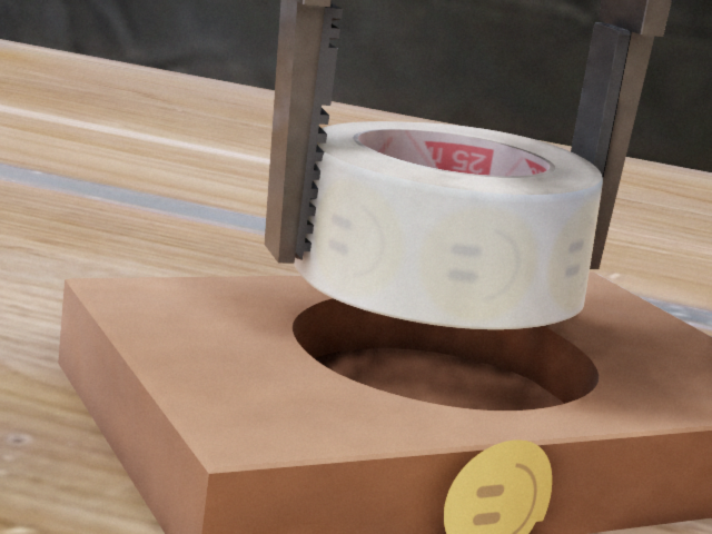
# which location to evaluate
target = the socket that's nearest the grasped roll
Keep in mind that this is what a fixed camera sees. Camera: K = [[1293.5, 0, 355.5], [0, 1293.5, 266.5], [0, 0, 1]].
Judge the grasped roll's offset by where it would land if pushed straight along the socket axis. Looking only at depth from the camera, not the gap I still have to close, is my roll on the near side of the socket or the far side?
It's on the far side.
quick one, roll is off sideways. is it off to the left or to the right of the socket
to the left
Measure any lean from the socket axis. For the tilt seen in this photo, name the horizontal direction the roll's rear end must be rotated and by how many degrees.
Right, 2°
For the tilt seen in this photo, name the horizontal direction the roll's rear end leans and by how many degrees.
Left, 2°
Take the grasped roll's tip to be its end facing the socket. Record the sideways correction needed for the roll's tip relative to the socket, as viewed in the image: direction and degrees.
Left, 2°
